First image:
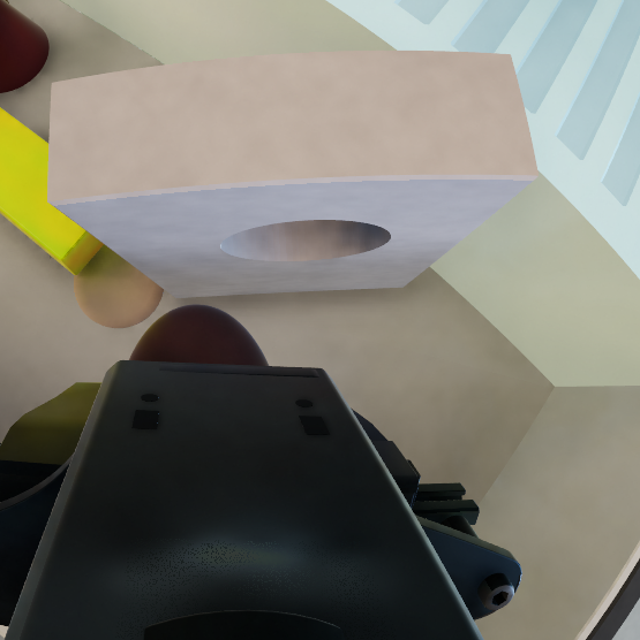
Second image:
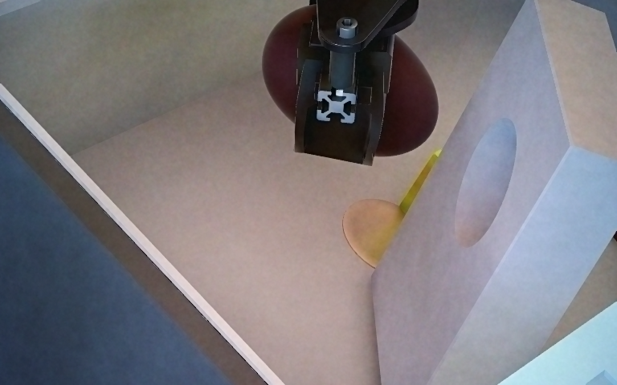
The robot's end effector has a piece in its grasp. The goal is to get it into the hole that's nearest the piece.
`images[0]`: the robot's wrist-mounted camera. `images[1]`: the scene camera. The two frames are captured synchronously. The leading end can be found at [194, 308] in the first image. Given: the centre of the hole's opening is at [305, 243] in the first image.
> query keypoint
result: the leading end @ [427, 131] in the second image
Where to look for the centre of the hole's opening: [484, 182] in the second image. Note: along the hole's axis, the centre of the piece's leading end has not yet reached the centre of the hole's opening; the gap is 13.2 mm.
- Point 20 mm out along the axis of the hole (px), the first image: [311, 328]
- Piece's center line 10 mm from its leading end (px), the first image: [196, 347]
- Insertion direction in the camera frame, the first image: [-0.03, -1.00, 0.07]
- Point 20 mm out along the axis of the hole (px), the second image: [422, 161]
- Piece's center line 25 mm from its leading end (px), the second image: [364, 91]
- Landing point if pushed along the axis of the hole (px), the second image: [467, 144]
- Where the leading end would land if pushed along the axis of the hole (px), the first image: [192, 255]

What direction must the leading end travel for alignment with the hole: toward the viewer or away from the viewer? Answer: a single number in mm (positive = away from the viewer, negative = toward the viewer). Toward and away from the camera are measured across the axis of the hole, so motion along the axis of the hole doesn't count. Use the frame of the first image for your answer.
-7

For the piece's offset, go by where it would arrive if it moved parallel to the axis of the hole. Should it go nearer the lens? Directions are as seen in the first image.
Yes

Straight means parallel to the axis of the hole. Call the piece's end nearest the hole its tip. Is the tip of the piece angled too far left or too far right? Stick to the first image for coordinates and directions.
Too far left

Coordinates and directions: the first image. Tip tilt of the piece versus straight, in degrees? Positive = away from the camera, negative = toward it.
+14.9°

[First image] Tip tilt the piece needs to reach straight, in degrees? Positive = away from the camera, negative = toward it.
-14.9°

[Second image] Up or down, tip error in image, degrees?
Down 11.5°

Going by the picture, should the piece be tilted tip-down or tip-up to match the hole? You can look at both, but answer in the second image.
tip-up
